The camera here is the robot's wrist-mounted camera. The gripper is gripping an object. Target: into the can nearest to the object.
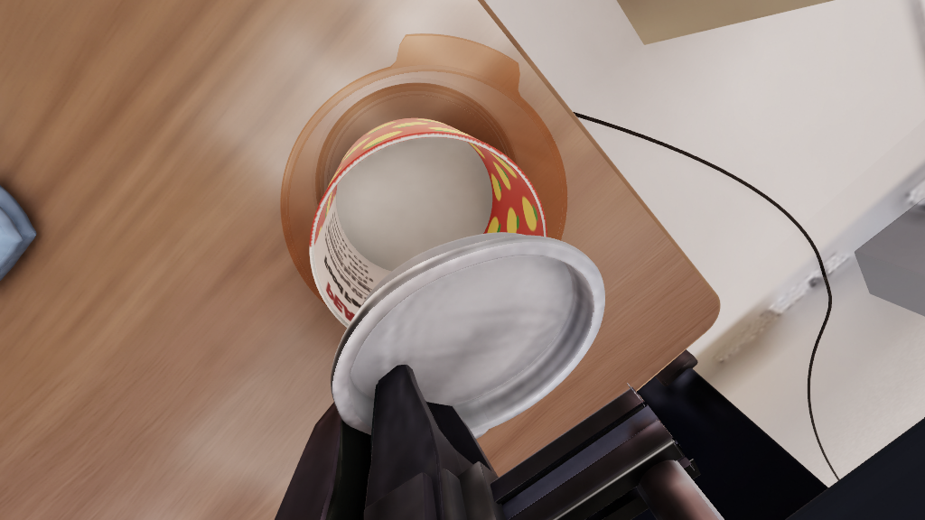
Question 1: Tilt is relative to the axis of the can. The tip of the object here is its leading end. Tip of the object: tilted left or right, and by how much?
Left by 6°
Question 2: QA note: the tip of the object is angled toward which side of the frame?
Left
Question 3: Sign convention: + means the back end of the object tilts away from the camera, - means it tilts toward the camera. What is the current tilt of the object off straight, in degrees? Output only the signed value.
+18
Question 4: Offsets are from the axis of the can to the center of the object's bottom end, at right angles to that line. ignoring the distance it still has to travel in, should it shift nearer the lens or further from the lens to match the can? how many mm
nearer the lens, 15.9 mm
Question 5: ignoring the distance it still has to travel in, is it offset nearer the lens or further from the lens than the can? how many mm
further from the lens, 15.9 mm
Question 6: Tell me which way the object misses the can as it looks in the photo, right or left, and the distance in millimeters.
Right, 1.2 millimeters
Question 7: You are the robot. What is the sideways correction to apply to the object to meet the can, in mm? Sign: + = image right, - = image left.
-1.2 mm
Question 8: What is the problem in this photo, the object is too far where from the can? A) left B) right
B
